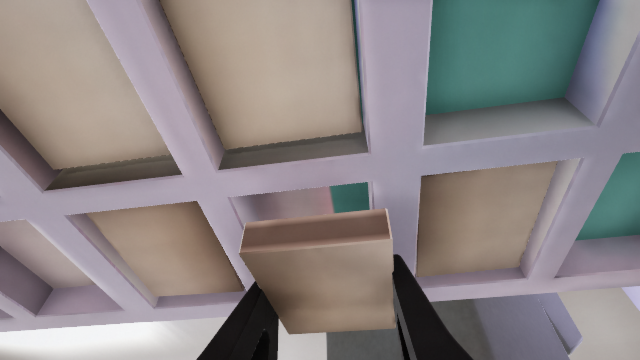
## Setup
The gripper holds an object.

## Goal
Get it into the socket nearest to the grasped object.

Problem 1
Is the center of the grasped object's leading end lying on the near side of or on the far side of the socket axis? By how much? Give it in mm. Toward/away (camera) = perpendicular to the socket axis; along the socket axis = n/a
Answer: 1.8 mm to the near side
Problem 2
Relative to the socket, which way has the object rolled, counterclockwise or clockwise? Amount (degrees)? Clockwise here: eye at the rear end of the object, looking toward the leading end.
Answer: 1° counterclockwise
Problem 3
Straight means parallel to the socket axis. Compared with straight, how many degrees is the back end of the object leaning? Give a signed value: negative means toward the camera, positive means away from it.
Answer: +3°
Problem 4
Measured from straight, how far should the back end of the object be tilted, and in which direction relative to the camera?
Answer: 3°, toward the camera
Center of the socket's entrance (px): (314, 251)
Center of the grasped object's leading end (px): (329, 266)
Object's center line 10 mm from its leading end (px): (329, 297)
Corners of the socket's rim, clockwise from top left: (228, 197), (371, 181), (378, 290), (275, 299)
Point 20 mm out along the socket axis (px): (314, 308)
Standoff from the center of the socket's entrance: 7.4 mm
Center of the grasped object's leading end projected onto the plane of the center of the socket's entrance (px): (328, 247)
